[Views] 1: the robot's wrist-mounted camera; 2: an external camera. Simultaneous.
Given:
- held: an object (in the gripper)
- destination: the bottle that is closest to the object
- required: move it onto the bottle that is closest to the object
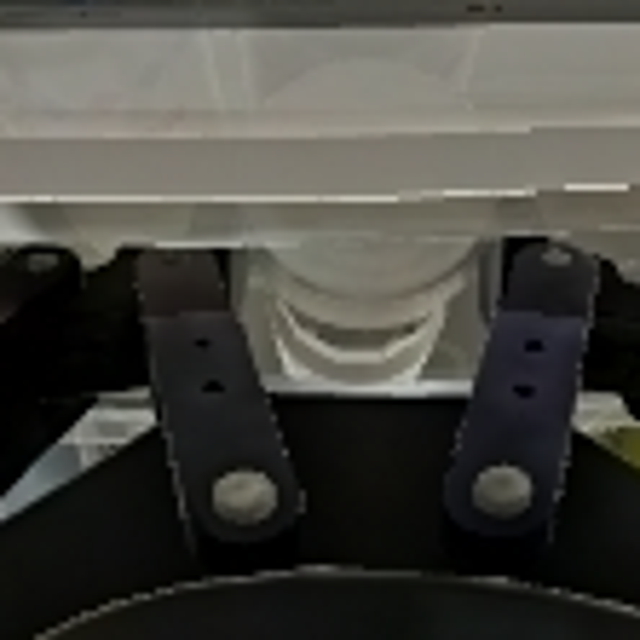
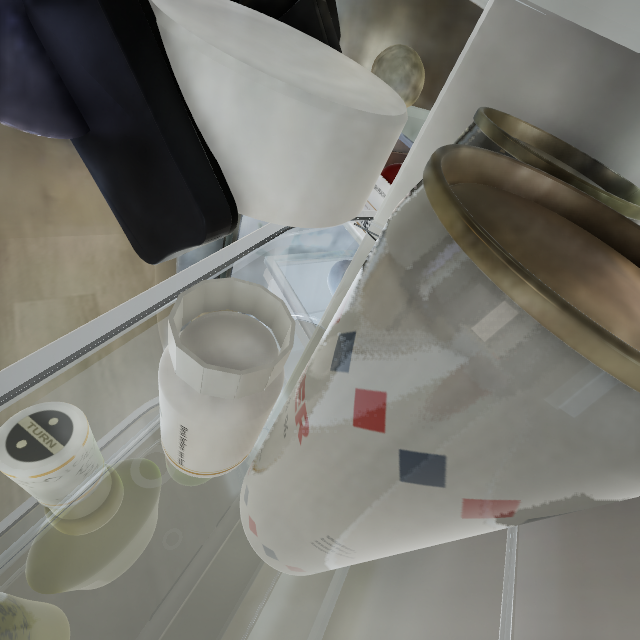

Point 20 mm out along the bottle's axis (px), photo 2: (248, 273)
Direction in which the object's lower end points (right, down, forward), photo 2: [-0.35, 0.62, 0.70]
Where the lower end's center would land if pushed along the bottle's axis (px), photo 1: (357, 280)

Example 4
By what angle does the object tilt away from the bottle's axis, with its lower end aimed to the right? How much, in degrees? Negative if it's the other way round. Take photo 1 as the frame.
1.1

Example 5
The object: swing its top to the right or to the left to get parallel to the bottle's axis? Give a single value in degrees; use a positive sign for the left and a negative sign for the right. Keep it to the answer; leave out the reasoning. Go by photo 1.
-1.1
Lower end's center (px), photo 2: (265, 159)

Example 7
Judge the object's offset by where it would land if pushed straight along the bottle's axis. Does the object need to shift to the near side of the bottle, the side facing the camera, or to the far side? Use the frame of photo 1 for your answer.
far

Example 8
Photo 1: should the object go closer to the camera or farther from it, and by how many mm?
farther from the camera, 3 mm
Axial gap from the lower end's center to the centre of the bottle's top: 49 mm
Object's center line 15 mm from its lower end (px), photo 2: (286, 74)
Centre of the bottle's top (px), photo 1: (360, 269)
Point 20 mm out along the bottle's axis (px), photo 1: (363, 244)
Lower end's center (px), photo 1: (366, 211)
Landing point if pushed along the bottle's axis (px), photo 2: (231, 314)
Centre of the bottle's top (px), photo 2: (236, 320)
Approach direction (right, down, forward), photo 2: [-0.33, 0.62, 0.71]

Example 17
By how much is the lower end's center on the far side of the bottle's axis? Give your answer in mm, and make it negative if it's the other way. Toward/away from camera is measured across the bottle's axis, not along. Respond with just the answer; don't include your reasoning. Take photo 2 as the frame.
2
